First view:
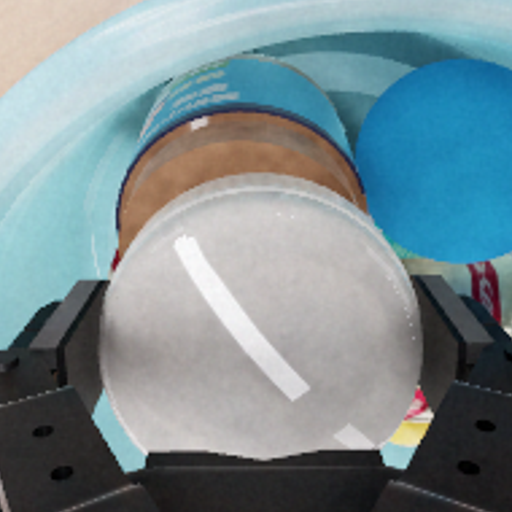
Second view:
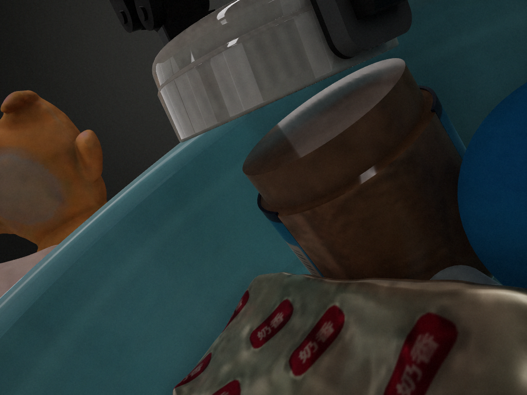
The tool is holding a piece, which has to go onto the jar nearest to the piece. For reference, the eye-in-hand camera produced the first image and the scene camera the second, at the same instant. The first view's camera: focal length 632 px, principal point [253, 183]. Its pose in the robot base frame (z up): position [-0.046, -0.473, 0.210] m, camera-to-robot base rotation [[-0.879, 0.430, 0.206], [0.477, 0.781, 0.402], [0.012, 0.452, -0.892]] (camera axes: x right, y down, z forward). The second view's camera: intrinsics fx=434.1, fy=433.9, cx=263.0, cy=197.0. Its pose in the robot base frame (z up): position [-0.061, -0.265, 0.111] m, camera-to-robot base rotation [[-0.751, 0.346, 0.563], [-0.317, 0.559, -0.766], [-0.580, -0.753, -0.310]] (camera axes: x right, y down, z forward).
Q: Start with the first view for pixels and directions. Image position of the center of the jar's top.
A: [242, 254]
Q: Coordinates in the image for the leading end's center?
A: [259, 315]
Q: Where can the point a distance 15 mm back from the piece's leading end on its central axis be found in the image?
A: [260, 343]
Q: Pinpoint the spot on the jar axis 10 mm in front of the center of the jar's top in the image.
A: [242, 277]
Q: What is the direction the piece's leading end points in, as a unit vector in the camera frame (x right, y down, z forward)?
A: [0.00, -0.21, 0.98]
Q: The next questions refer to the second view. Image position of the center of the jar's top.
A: [317, 115]
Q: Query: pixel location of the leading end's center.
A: [285, 96]
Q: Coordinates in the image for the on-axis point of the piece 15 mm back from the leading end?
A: [266, 49]
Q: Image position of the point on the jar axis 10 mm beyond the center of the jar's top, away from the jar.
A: [300, 90]
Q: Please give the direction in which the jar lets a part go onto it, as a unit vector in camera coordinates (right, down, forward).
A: [0.58, 0.75, 0.31]
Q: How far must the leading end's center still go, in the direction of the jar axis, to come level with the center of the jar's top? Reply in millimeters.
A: 12.7 mm
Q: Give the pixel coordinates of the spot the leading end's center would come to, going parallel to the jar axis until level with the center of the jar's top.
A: [308, 129]
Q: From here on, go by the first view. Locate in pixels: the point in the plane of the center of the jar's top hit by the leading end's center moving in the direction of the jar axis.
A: [258, 283]
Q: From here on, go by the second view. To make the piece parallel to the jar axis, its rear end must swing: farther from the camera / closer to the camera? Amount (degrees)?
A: 10° closer
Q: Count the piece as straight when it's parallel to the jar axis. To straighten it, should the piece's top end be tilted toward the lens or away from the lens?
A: Toward the lens, 10 degrees.
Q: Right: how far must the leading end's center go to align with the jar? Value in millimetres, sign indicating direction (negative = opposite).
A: +4.8
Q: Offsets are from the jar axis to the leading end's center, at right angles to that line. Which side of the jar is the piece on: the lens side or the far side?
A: the lens side
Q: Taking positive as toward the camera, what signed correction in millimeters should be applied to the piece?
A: -8.7 mm
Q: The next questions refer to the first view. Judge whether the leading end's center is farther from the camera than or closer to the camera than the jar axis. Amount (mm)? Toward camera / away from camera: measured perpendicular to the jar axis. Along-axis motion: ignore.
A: 9.1 mm farther
